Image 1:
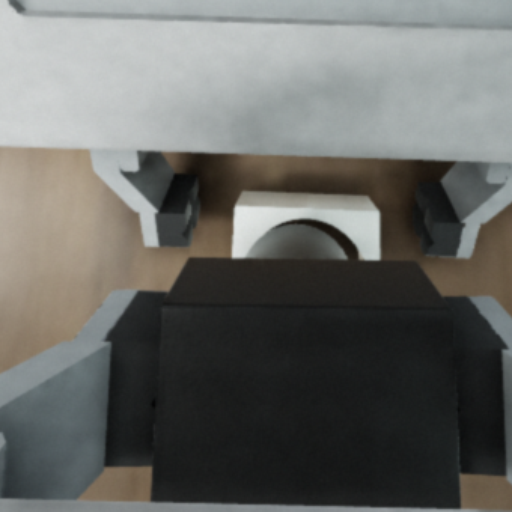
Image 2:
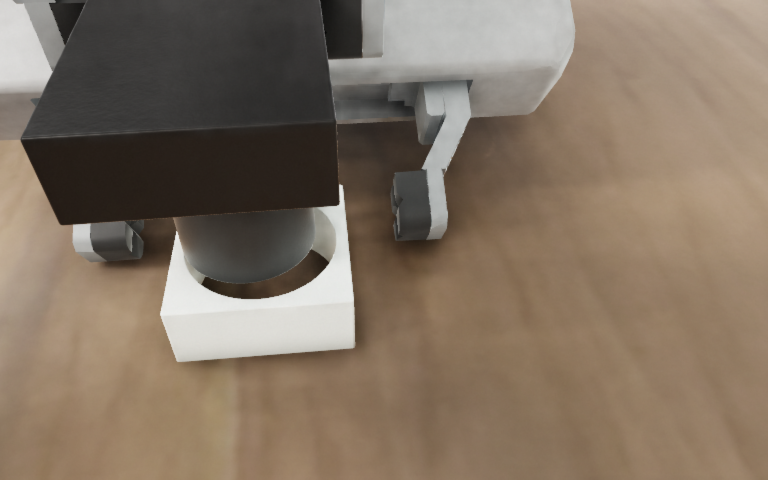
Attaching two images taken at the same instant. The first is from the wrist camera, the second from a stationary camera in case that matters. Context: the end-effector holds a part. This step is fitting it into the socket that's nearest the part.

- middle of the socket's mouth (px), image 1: [305, 287]
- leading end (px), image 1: [296, 284]
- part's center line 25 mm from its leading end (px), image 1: [298, 335]
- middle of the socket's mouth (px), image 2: [261, 242]
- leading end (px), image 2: [249, 235]
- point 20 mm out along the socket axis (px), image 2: [251, 184]
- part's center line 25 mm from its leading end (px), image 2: [236, 162]
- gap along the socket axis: 1.4 mm
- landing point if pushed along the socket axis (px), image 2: [250, 239]
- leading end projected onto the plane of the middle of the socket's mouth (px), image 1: [295, 281]
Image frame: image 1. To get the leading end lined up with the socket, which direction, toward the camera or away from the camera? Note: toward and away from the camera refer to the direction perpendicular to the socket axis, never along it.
away
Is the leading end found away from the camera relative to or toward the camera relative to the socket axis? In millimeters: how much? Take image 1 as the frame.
1.8 mm toward
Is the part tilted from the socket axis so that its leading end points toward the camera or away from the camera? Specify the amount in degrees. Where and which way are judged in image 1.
1° toward
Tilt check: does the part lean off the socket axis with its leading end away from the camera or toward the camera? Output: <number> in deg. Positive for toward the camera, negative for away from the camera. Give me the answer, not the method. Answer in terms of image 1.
1
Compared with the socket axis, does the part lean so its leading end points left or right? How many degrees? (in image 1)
0°
